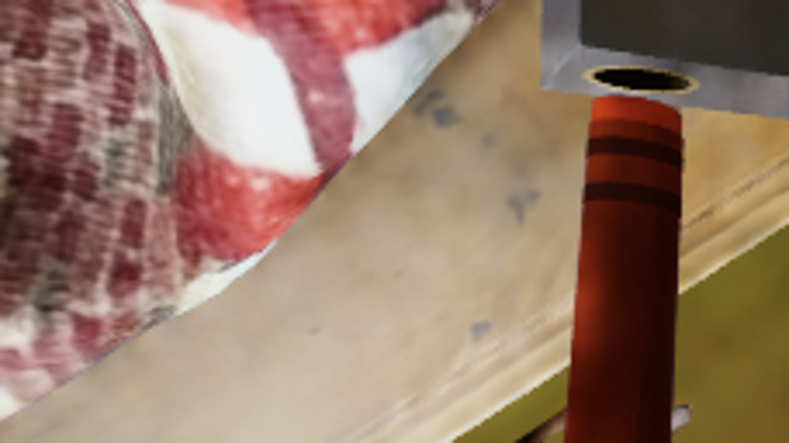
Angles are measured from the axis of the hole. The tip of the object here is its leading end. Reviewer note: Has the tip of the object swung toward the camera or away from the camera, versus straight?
The tip has swung 5° away from the camera.
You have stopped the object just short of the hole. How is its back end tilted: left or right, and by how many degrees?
Left, 3°
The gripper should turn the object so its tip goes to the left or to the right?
So the tip goes to the left.
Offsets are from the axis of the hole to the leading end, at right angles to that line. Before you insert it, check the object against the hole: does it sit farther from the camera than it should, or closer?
Closer
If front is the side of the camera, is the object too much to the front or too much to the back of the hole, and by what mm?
Too much to the front, 3.1 mm.
